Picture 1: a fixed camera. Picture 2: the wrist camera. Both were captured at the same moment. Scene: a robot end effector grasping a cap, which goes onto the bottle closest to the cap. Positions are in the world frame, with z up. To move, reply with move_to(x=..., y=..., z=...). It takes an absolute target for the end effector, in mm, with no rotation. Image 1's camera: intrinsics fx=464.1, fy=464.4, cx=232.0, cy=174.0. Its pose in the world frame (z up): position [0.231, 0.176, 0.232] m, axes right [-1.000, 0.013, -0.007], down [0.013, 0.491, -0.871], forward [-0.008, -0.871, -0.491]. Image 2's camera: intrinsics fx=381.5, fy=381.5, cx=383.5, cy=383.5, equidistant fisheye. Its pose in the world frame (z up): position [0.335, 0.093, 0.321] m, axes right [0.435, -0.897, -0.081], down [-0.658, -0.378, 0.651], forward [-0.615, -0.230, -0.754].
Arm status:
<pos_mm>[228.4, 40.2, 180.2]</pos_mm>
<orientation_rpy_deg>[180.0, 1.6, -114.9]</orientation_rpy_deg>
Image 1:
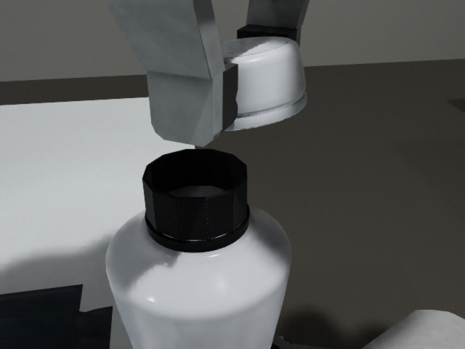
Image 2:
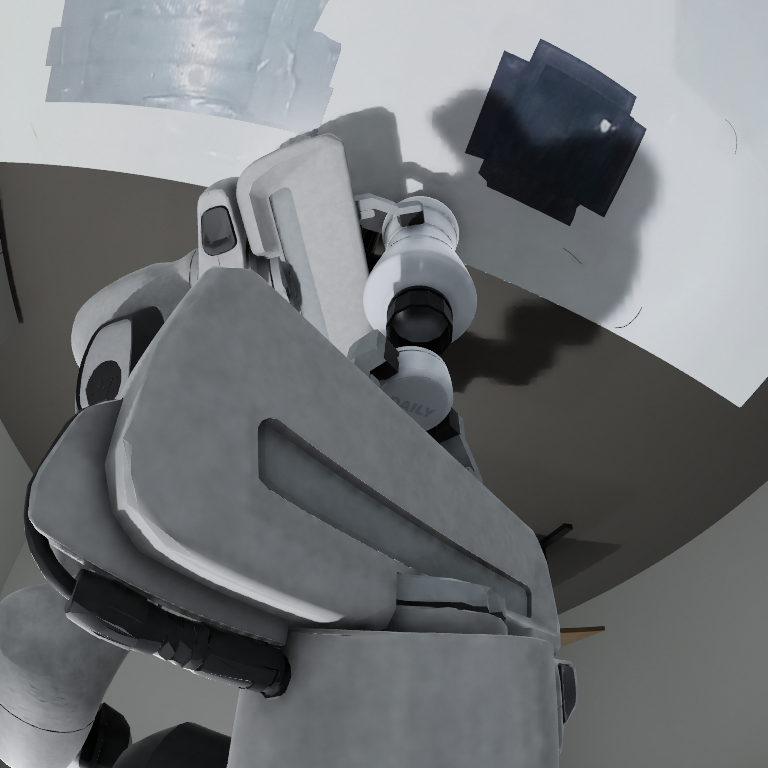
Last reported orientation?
[180.0, 1.6, -114.9]
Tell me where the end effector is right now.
[228.4, 40.2, 180.2]
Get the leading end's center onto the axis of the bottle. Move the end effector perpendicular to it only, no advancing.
move_to(x=243.3, y=42.4, z=180.2)
